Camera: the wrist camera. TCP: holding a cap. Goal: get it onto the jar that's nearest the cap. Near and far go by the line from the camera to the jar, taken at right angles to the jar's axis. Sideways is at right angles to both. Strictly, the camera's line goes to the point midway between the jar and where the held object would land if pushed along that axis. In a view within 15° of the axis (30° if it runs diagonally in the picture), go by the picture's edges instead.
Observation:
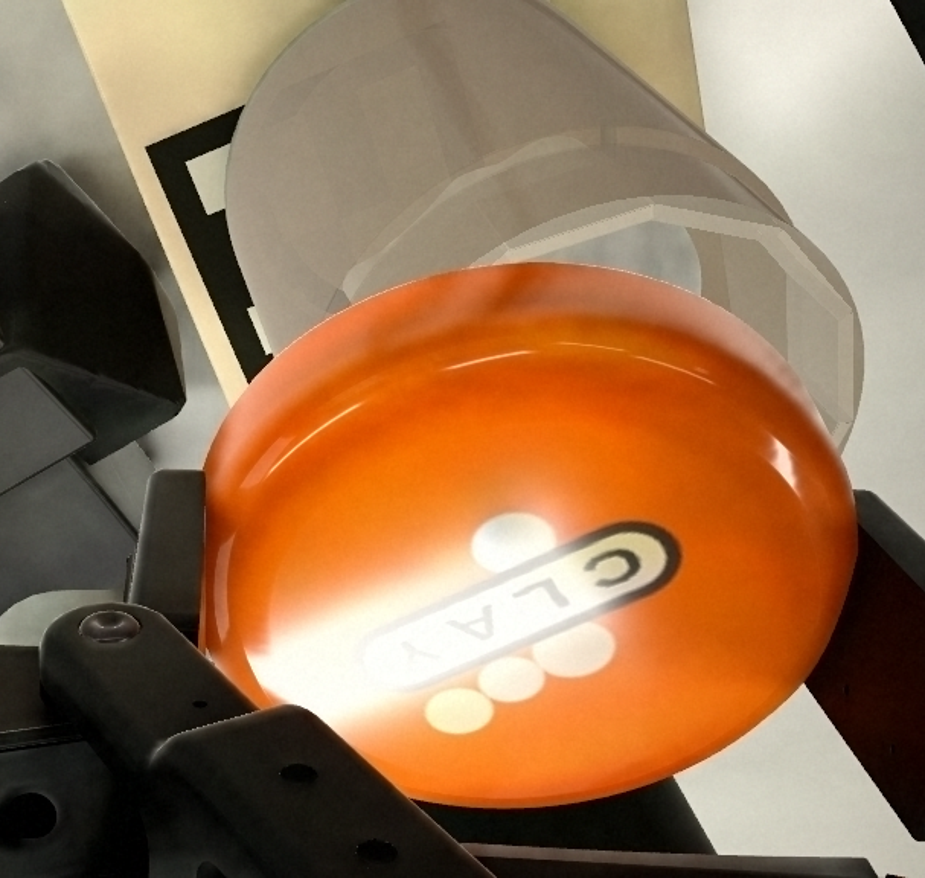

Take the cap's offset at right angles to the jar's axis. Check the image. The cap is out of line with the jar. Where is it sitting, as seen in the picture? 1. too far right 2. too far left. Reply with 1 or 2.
2
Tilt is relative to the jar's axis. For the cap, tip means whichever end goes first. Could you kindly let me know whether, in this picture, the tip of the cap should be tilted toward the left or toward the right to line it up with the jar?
The tip should be tilted toward the left.
